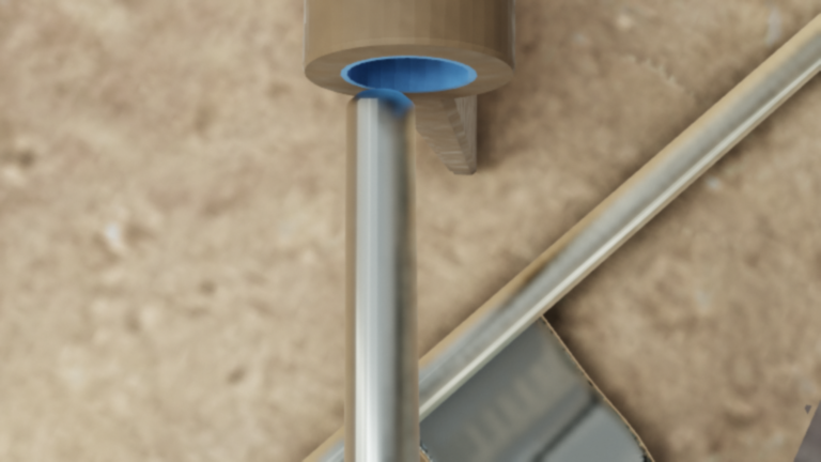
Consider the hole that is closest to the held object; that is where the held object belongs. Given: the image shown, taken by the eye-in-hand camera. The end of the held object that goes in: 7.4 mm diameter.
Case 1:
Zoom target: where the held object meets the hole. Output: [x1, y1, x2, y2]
[220, 0, 590, 370]
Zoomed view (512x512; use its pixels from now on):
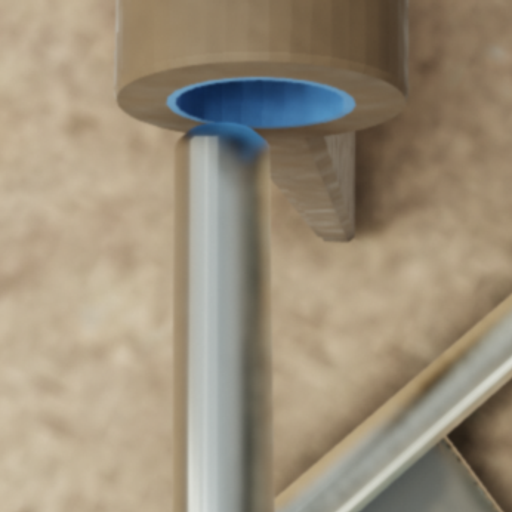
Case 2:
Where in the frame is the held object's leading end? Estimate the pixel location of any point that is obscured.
(221, 135)
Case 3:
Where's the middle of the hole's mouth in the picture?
(261, 104)
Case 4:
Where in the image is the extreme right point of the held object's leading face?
(269, 135)
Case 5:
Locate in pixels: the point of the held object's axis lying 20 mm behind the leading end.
(222, 390)
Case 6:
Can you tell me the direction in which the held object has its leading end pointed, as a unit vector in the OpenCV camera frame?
[-0.01, -0.97, 0.24]
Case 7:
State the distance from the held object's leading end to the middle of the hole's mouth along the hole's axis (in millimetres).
1.6 mm
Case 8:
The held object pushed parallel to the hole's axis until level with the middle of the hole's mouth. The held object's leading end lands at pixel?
(221, 114)
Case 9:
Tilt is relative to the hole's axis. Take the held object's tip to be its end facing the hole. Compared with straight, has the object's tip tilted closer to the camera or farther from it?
Farther from the camera.
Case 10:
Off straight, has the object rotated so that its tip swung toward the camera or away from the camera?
Away from the camera
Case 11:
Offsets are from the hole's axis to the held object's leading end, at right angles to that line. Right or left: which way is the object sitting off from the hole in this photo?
left
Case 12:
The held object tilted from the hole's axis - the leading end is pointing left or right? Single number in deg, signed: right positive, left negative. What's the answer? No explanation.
-1.1
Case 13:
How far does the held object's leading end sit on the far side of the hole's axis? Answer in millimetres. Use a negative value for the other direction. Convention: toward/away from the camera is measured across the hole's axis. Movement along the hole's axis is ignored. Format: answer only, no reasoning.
+3.1
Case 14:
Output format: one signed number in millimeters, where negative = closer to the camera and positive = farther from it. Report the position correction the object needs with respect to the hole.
-3.1
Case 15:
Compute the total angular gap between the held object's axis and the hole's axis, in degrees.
7.8 deg
